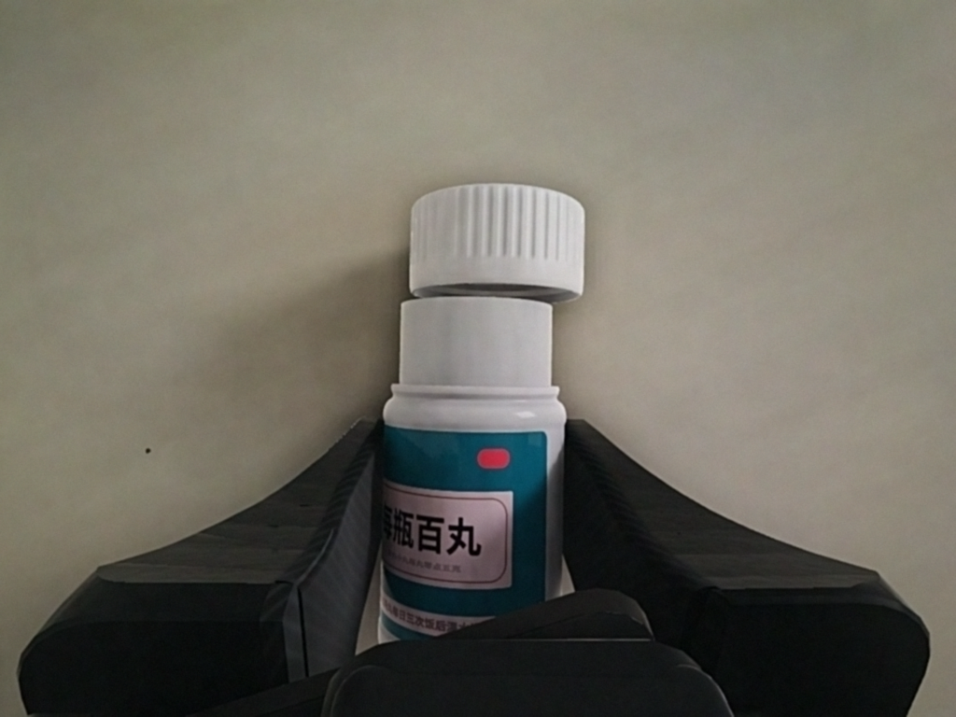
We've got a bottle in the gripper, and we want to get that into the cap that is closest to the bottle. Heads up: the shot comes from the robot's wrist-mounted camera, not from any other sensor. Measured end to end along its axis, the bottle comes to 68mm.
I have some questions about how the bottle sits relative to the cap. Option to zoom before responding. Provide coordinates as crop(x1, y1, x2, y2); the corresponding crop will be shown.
crop(200, 167, 750, 717)
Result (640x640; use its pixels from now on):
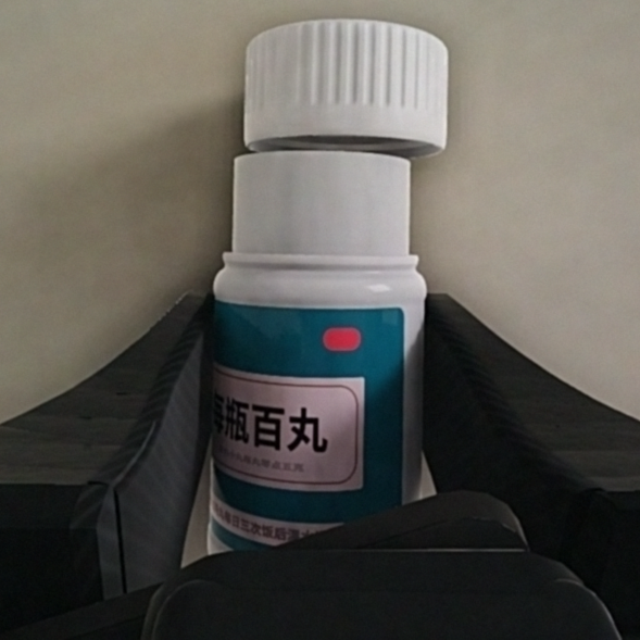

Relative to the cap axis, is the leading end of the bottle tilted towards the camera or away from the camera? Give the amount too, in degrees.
away, 0.5°

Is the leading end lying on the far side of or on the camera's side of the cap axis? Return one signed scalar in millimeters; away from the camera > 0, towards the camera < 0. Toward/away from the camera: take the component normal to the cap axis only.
-2

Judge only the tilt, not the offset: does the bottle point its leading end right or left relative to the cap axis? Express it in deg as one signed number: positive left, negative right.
0.3

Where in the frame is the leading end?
(322, 162)

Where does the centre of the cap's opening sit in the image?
(344, 149)

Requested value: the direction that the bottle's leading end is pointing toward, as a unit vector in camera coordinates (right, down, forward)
[0.02, -1.00, 0.03]

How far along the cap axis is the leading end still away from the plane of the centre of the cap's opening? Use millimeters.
3 mm

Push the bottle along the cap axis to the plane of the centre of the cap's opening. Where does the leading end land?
(322, 147)

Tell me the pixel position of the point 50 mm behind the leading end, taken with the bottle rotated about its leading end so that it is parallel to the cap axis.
(315, 450)

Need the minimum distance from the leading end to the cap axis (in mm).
4 mm
